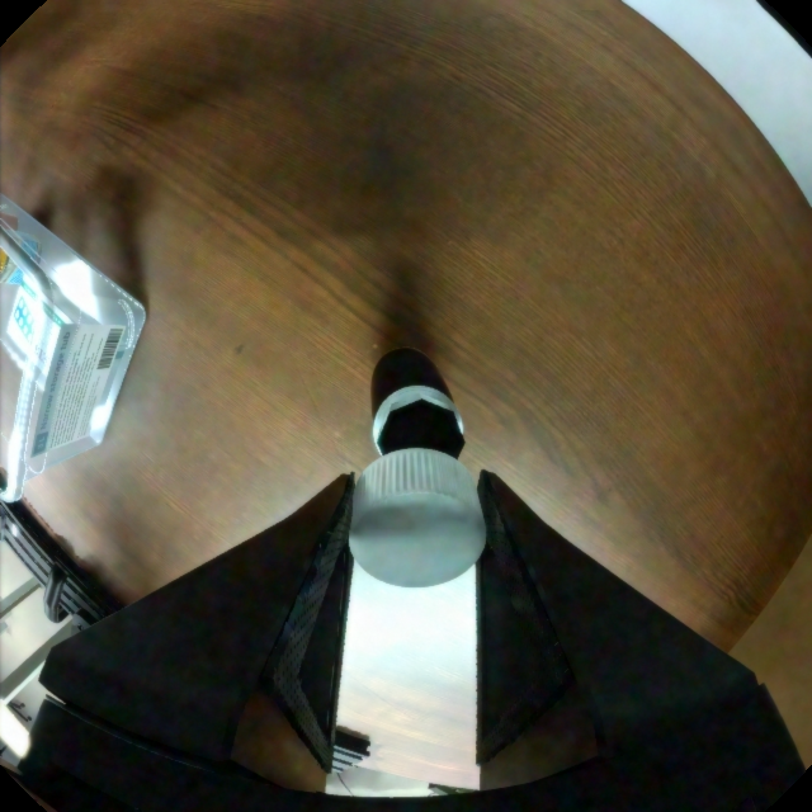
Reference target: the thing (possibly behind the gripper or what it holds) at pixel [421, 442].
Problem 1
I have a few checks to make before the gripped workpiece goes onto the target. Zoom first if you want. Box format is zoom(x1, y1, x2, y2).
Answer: zoom(200, 370, 490, 660)
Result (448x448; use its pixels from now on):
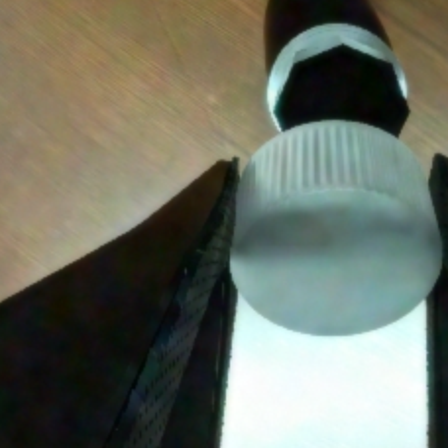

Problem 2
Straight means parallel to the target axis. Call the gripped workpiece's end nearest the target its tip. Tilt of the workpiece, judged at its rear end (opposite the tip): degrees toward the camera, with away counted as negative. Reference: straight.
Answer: -14°

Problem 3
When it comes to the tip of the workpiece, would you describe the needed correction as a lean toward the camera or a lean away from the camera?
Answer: Away

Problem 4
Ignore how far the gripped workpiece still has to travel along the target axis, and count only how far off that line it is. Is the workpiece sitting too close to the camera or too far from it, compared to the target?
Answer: Too far

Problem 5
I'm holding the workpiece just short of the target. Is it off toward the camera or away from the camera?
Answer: It's off away from the camera.

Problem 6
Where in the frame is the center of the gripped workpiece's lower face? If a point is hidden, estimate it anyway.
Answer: [332, 202]

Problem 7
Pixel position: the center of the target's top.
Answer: [342, 112]

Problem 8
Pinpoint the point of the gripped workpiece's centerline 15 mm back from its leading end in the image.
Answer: [337, 267]

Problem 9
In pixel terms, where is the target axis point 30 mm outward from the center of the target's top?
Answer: [357, 169]

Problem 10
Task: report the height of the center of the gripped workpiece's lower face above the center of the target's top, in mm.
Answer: 17.2 mm

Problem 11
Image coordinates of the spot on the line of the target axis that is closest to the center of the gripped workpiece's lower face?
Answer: [349, 140]

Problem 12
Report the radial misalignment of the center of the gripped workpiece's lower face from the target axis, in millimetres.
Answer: 10.7 mm
